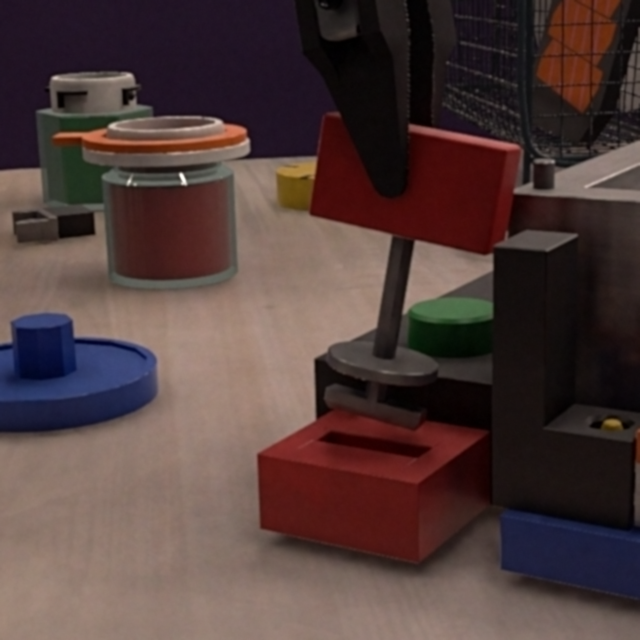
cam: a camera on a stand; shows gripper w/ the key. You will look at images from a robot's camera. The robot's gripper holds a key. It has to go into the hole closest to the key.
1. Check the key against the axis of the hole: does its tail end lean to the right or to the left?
Right

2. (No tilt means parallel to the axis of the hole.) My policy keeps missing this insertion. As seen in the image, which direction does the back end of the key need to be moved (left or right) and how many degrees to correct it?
Left, 10.3 degrees
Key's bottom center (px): [373, 418]

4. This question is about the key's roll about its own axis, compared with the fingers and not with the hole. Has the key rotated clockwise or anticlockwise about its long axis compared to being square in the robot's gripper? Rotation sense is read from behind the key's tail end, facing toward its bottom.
Anticlockwise
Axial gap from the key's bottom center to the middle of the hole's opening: 6.2 mm
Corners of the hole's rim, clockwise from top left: [315, 439], [331, 430], [431, 447], [416, 457]
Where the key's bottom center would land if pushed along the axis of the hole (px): [373, 443]
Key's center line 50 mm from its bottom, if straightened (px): [369, 206]

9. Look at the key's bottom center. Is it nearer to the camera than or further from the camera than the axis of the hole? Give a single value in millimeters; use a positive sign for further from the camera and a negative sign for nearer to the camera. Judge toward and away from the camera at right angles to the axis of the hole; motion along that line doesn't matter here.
-0.1
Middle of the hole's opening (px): [372, 443]
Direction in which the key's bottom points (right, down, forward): [-0.15, 0.96, 0.23]

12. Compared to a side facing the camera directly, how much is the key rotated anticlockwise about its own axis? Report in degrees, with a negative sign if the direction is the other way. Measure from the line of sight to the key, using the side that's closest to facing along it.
-19.9

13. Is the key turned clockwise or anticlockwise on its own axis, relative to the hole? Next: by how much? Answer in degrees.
Anticlockwise, 5.9°
